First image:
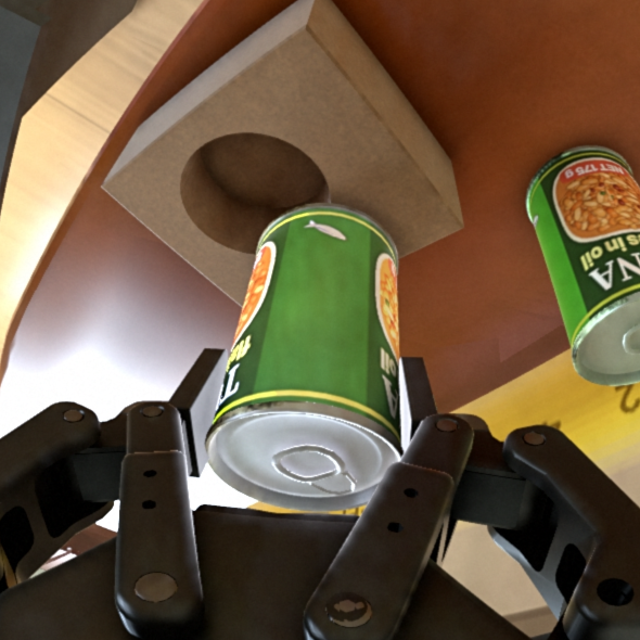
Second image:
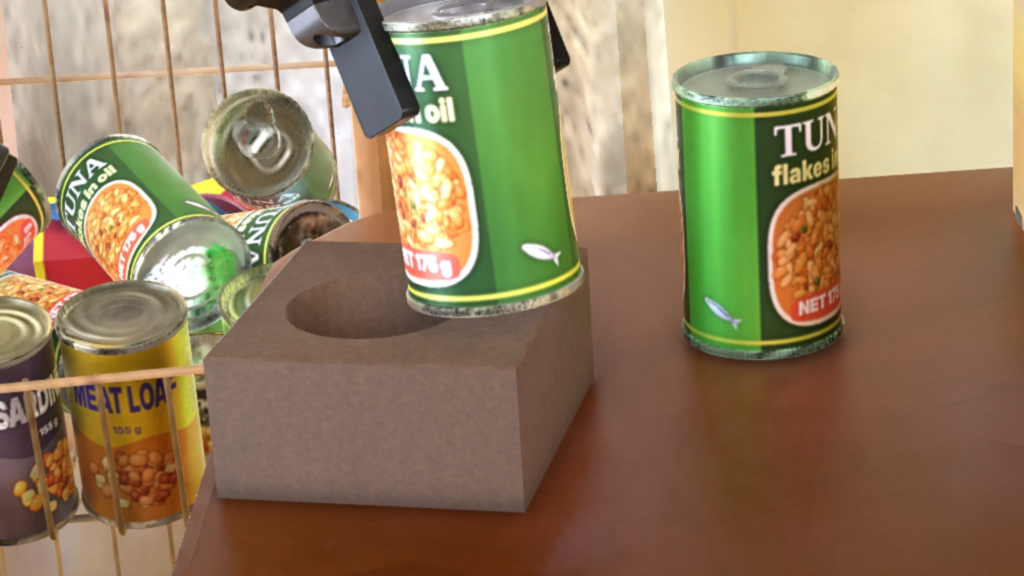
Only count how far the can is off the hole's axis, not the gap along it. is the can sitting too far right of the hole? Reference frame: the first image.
yes
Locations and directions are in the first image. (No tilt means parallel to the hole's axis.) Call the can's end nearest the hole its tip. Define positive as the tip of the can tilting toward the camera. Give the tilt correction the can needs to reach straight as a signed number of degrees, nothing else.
6
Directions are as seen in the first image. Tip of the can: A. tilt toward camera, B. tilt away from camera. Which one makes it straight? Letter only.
A
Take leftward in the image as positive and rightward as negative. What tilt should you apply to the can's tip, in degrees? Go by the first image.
2°
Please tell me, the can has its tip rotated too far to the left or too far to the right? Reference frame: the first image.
Too far to the right.
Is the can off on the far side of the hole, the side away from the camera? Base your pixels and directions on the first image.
Yes
